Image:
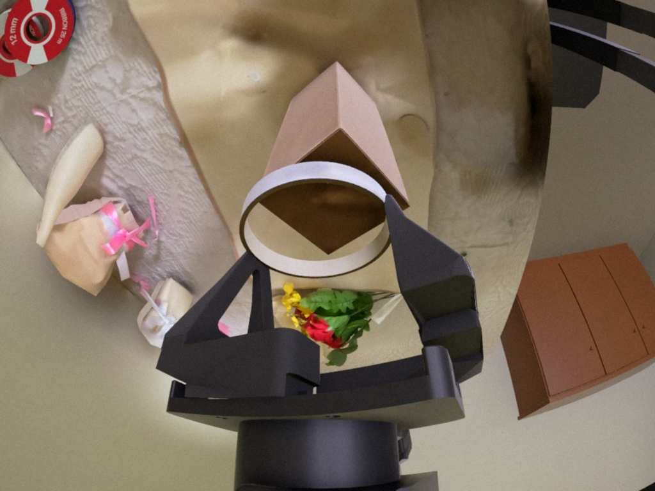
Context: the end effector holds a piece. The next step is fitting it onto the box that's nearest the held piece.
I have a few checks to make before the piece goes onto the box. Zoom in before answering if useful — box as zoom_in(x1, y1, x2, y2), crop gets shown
zoom_in(170, 0, 520, 350)
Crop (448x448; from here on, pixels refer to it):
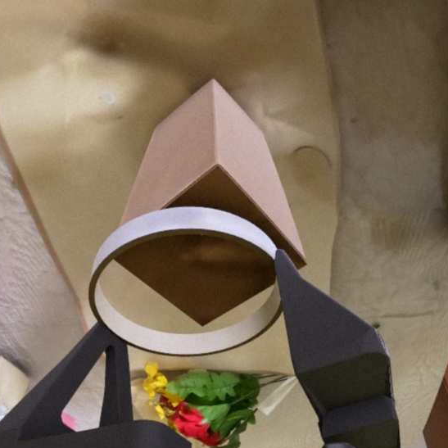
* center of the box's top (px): x=209, y=259
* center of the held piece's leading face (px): x=187, y=283
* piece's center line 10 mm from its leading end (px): x=188, y=302
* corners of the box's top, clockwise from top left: x=107, y=256, x=218, y=164, x=308, y=264, x=202, y=327
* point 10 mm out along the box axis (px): x=209, y=274
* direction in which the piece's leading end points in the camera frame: [-0.04, -0.80, 0.60]
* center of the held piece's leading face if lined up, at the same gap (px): x=209, y=272
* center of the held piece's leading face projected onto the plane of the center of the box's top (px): x=188, y=270
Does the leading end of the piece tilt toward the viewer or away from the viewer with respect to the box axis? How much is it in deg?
toward, 6°
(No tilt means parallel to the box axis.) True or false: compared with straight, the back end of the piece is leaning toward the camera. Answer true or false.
false
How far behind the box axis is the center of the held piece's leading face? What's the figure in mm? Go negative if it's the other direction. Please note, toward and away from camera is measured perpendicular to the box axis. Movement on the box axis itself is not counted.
+6.6
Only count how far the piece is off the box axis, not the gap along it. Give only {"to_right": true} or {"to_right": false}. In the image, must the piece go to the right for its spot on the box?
{"to_right": true}
